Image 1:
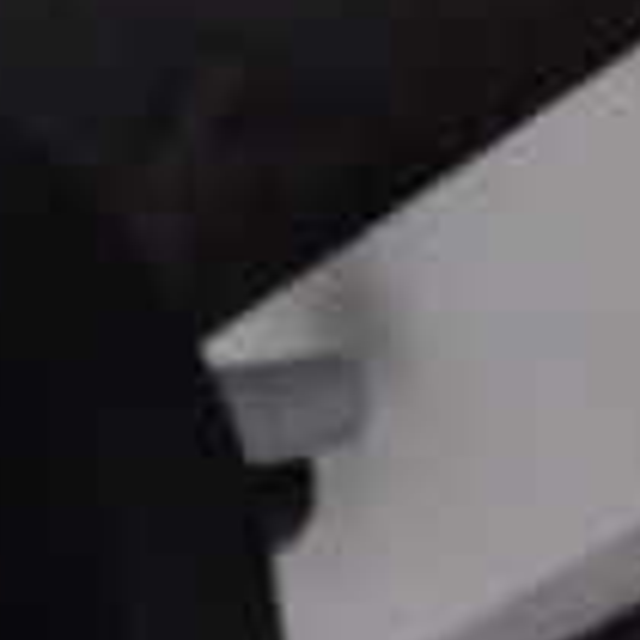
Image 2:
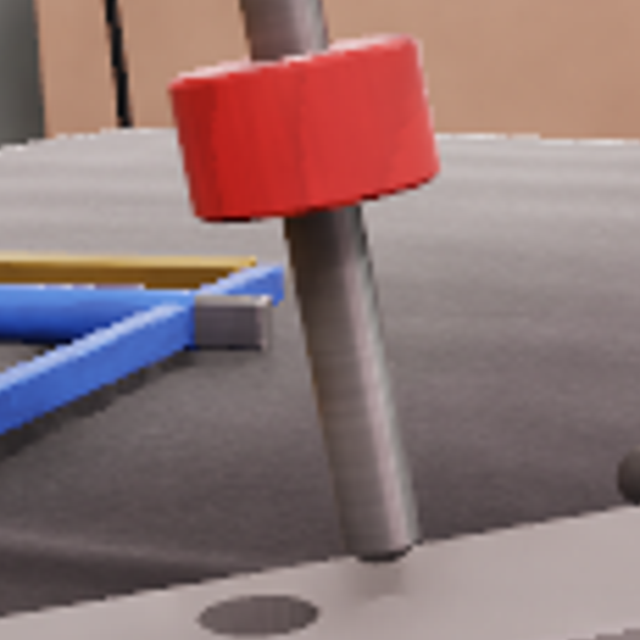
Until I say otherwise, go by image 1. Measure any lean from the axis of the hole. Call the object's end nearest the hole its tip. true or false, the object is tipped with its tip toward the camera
true
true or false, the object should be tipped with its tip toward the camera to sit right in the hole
false
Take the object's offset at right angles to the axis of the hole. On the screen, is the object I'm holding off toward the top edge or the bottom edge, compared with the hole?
top
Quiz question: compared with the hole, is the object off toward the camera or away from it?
Toward it
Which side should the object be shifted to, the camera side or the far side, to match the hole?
The far side, 7.6 mm.
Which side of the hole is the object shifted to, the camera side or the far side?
The camera side, 7.6 mm.
